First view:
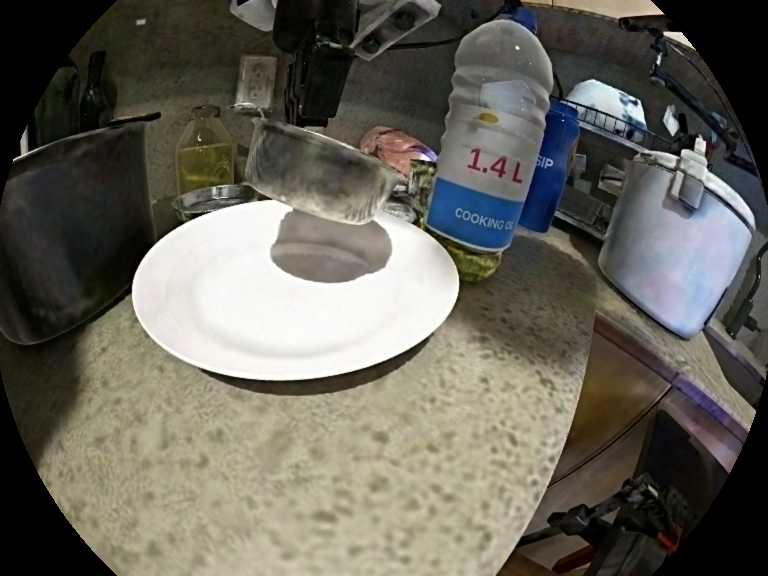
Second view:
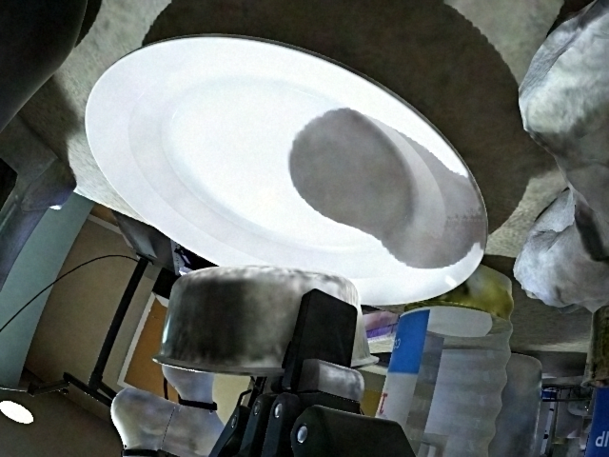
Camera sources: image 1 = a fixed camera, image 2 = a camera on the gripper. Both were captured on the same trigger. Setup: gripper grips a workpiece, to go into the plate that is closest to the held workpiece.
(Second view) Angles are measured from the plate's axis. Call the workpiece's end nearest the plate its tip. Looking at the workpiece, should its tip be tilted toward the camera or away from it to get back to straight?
away
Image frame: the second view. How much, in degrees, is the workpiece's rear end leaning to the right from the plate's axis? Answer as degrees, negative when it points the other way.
+19.1
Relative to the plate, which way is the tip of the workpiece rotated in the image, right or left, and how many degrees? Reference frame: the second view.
Left, 19.1 degrees
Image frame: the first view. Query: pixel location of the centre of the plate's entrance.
(293, 242)
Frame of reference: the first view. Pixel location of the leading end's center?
(306, 201)
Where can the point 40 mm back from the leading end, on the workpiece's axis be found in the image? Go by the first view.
(328, 147)
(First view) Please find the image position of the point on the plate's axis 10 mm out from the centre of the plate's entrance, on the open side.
(293, 229)
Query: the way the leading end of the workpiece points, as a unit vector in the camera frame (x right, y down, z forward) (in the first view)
[-0.41, 0.85, 0.33]
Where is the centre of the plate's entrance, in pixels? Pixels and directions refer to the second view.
(262, 229)
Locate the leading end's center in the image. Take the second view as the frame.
(264, 281)
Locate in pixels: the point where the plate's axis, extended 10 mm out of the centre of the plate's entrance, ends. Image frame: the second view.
(256, 244)
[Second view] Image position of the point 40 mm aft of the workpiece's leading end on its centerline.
(264, 359)
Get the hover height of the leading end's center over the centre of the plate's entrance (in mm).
28.6 mm
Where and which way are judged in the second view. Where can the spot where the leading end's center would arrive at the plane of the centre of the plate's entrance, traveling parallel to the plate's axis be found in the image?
(281, 234)
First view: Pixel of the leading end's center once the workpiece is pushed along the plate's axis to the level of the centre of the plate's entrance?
(304, 238)
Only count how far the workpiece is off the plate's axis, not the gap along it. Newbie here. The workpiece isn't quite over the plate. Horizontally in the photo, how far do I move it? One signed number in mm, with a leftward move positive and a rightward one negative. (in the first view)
+8.4 mm
